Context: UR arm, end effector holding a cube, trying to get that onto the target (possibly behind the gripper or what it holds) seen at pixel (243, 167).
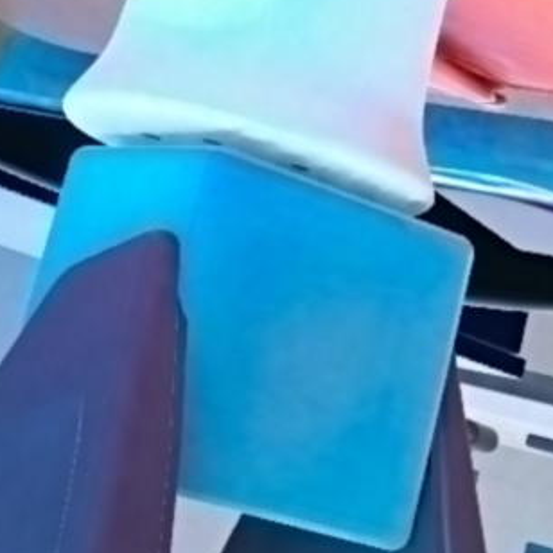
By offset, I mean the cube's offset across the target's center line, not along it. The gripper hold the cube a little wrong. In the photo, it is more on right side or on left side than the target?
Right side
